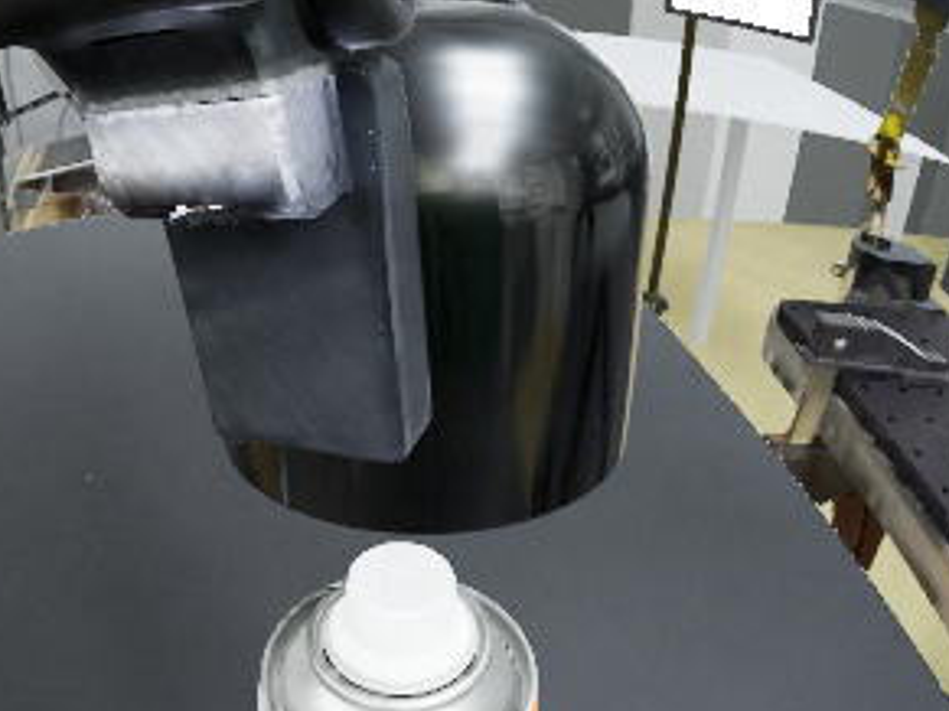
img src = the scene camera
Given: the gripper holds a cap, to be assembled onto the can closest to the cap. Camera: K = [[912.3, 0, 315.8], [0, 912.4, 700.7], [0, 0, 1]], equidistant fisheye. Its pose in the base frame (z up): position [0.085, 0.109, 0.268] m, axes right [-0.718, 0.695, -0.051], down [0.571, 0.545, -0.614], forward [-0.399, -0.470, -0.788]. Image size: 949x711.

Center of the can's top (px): (401, 575)
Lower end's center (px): (424, 410)
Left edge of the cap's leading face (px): (225, 414)
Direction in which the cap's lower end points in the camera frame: [0.08, 0.65, 0.76]
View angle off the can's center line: 46°
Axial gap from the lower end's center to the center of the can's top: 35.3 mm
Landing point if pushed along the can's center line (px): (417, 597)

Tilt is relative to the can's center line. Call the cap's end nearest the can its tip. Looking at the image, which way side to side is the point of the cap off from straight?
Right

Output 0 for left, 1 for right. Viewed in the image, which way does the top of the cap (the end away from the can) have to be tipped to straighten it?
1

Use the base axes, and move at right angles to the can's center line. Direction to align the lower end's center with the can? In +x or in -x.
-x

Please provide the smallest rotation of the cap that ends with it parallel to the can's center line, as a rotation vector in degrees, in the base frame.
[-3, 1, 0]

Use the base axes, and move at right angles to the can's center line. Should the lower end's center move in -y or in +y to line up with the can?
-y

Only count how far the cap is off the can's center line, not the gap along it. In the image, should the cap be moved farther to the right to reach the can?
No

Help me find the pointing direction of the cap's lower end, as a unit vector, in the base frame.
[0.01, 0.06, -1.00]

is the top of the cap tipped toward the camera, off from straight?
no

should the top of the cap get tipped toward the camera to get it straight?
yes

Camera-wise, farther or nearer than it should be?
Nearer

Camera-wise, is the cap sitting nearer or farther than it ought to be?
nearer
